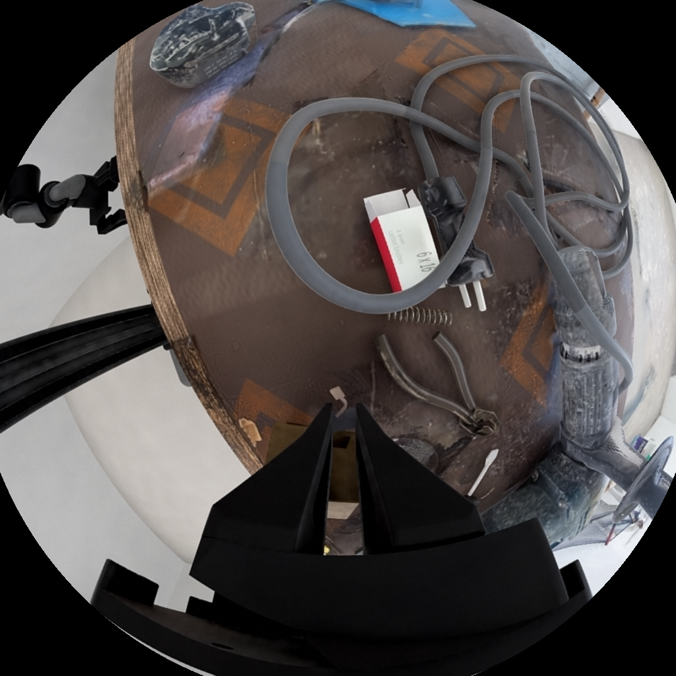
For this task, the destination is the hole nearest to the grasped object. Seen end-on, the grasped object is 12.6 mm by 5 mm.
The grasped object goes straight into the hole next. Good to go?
No. Swing the grasped object's back end 9° right and 5° farther from the camera, pivoting on its leading end. Turn it 14° clockwise, as seen from its back end. Move the grasped object 1.8 mm left. Then guide it straight in.

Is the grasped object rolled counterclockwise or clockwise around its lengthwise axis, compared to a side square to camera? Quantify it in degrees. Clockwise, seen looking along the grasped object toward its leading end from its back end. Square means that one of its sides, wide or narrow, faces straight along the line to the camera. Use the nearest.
counterclockwise, 10°

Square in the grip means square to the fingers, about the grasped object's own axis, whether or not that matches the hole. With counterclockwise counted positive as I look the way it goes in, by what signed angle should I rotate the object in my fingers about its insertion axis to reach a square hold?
-12°

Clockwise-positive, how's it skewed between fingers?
-12°

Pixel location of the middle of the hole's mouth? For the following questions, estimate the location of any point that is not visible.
x=336, y=441

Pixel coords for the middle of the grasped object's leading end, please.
x=344, y=426

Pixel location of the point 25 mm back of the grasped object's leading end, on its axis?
x=342, y=393

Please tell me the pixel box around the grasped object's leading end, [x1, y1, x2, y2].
[330, 419, 358, 432]

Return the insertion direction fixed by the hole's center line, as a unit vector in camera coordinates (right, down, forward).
[-0.14, 0.80, 0.58]

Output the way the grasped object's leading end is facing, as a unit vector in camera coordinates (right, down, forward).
[0.04, 0.78, 0.63]

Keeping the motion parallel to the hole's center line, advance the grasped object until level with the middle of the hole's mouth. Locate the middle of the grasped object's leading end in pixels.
x=339, y=441

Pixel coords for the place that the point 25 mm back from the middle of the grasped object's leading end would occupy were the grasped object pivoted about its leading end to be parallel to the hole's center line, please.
x=353, y=391

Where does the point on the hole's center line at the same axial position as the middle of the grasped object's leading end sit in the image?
x=340, y=425
